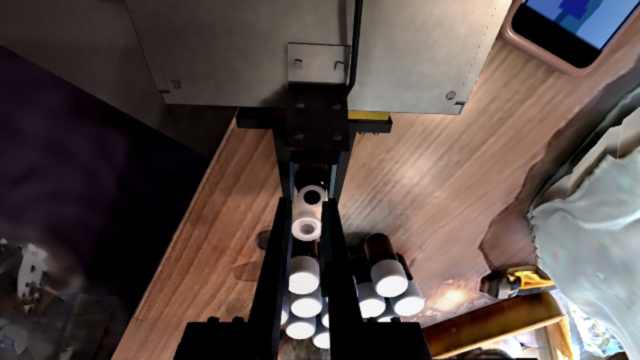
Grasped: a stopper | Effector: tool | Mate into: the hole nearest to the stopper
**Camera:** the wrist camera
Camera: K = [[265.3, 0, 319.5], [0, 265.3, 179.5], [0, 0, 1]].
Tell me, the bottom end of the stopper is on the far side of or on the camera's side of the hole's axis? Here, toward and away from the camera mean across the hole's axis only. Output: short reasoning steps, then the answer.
Leading end at (307,214), hole at (312,197)
Gap along the axis ≈ 22.3 mm
Pushed straight in, it lands at (307,194)
Its miss has a component of 3.2 px towards the camera
Scale that way ≈ 1.3 px/mm
Offset = 3.2 / 1.3 = 2.5 mm
So: camera's side
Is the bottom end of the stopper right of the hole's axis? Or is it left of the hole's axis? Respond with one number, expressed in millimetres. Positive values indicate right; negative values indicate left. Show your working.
Leading end at (307,214), hole at (312,197)
Gap along the axis ≈ 22.3 mm
Pushed straight in, it lands at (307,194)
Its miss has a component of 4.6 px left
Scale that way ≈ 1.53 px/mm
Offset = 4.6 / 1.53 = 3.0 mm
So: -3.0
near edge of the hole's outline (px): (312,190)
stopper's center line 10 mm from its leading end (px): (307,226)
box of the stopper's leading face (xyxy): [298, 207, 316, 221]
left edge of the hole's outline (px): (303,197)
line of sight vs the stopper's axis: 40°
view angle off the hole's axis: 32°
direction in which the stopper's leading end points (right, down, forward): [-0.03, -0.53, 0.85]
